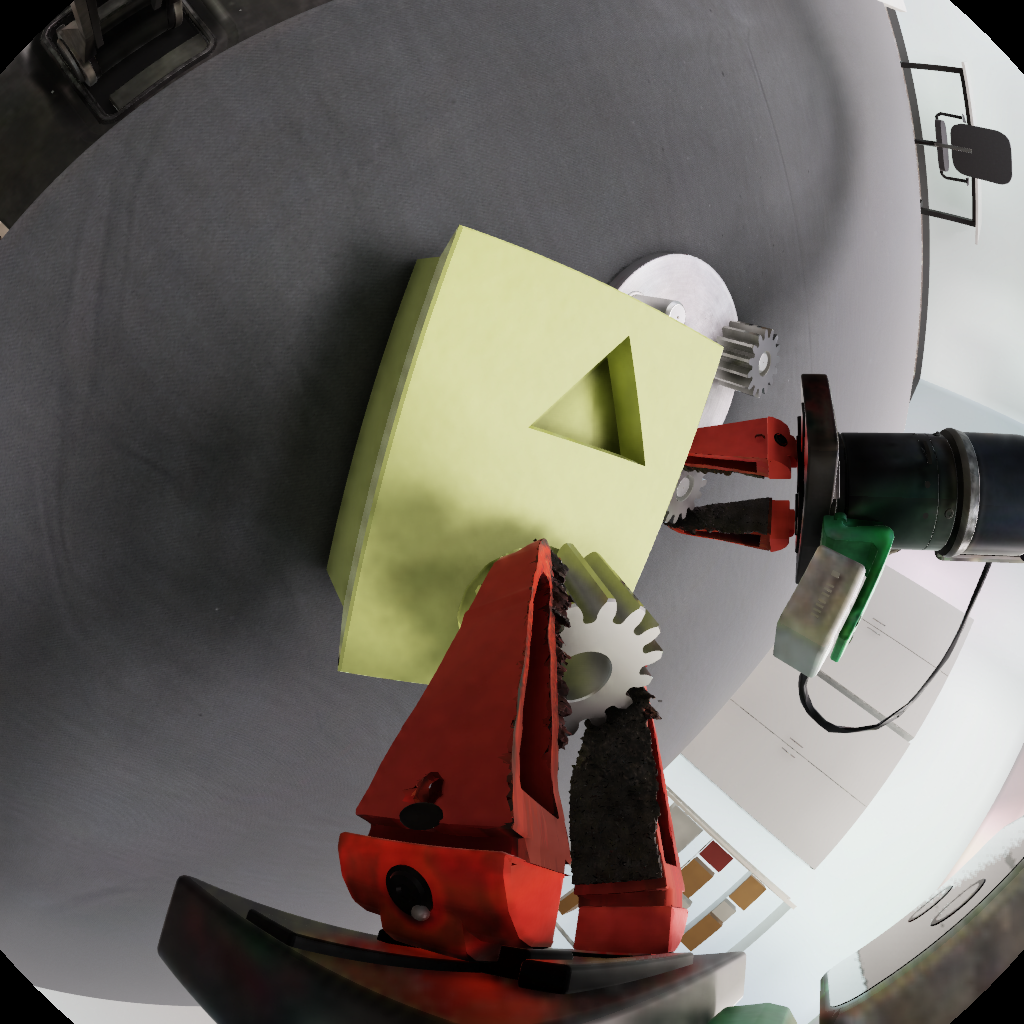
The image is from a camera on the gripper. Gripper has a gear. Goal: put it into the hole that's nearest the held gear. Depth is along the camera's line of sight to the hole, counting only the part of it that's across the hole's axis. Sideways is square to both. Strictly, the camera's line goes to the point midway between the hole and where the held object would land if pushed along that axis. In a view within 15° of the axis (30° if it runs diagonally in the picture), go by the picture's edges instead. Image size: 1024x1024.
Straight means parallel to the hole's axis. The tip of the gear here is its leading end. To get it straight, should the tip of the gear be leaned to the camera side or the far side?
Lean it 4° to the far side.

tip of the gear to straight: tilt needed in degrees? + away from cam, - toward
+4°

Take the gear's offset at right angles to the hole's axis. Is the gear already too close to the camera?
Yes

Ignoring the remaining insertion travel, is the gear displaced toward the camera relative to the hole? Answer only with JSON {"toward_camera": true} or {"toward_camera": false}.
{"toward_camera": true}

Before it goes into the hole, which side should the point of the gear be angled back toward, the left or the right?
It should be angled back toward the left.
